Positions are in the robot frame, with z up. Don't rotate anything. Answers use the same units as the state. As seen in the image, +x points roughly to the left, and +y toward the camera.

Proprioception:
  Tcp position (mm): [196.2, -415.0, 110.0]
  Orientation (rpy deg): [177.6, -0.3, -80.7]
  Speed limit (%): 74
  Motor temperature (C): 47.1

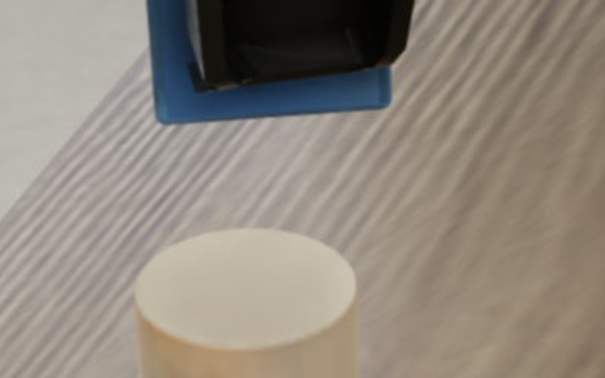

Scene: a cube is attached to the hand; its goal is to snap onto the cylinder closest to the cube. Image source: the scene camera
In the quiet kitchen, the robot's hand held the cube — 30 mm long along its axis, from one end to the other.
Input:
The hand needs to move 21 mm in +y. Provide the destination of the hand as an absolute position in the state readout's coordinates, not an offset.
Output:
[196.2, -394.0, 110.0]

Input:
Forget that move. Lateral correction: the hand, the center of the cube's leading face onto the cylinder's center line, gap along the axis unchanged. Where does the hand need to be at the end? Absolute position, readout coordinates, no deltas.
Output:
[200.1, -412.0, 110.0]

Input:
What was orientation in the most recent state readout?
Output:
[177.6, -0.3, -80.7]
